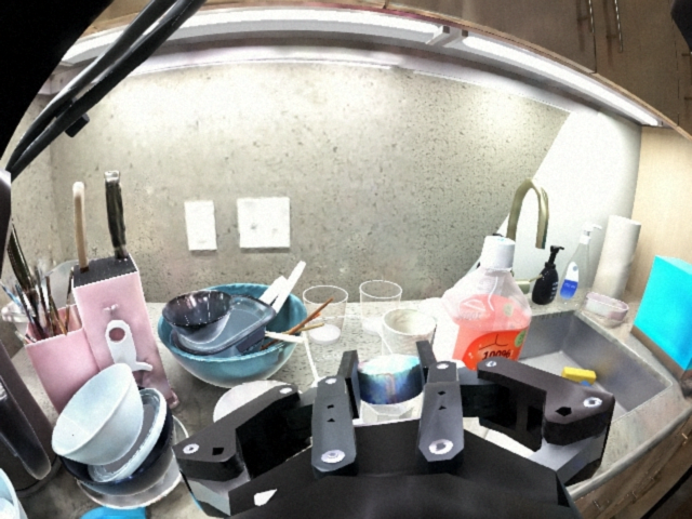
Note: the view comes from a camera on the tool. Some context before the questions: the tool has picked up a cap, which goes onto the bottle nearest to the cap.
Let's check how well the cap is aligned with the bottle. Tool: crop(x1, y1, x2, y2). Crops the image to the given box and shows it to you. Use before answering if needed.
crop(340, 350, 450, 460)
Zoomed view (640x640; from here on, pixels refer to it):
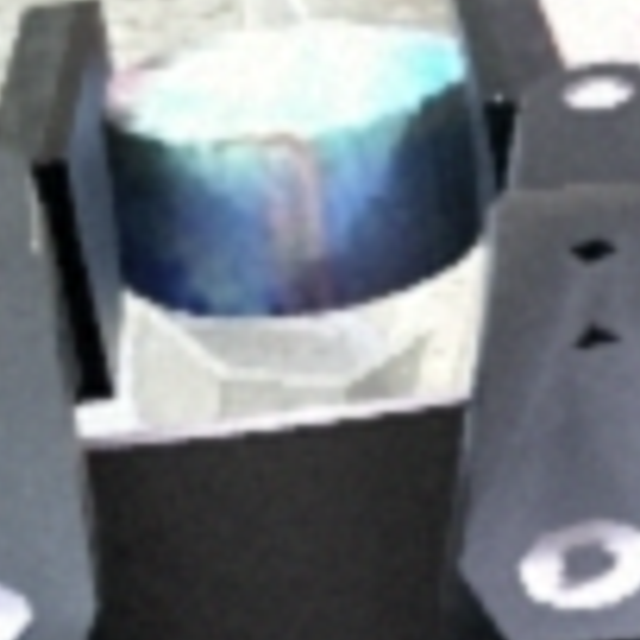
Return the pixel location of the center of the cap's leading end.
(299, 241)
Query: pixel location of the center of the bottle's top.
(286, 280)
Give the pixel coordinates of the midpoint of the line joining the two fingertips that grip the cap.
(284, 74)
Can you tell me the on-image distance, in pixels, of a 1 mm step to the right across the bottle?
10.8
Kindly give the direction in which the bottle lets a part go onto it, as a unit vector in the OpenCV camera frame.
[-0.04, 0.94, 0.33]
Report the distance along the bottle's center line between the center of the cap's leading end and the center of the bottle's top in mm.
8.2 mm
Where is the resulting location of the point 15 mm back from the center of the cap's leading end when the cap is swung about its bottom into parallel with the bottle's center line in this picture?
(320, 111)
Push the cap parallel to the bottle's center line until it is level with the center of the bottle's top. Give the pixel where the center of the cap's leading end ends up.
(288, 306)
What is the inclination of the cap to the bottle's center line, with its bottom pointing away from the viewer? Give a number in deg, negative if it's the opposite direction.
-20
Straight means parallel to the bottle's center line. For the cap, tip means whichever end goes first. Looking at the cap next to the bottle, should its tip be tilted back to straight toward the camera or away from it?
Its tip should be tilted back away from the camera.
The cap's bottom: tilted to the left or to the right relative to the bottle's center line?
Right
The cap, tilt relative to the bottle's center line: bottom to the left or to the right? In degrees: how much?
Right, 14°
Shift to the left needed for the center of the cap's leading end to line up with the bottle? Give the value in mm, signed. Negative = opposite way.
0.6
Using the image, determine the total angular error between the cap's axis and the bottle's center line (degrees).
24°
